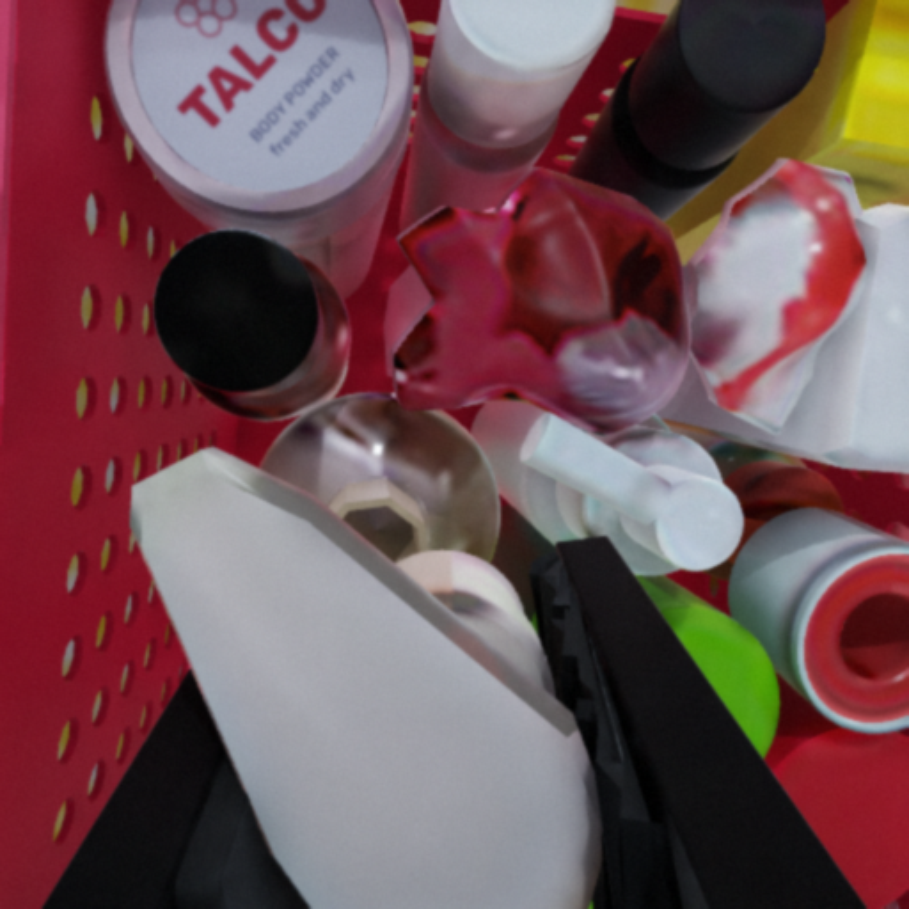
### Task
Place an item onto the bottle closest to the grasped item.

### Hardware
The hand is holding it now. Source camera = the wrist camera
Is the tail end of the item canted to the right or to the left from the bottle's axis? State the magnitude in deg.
left, 5 degrees
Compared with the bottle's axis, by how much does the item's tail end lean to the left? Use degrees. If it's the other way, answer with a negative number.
5
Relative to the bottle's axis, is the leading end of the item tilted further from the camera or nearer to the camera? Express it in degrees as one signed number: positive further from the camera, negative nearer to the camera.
0
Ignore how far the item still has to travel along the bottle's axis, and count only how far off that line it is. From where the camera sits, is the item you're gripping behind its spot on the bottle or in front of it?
Behind
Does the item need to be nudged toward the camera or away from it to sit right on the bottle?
Toward it
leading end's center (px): [441, 633]
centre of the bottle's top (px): [373, 552]
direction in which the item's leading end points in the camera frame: [-0.03, -0.13, 0.99]
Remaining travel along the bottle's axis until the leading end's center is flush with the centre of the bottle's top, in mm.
Unclear from nearly end-on: about 16 to 30 mm. A look from the side would help.
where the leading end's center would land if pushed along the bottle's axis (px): [425, 578]
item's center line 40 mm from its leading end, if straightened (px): [488, 795]
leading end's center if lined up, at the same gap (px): [376, 601]
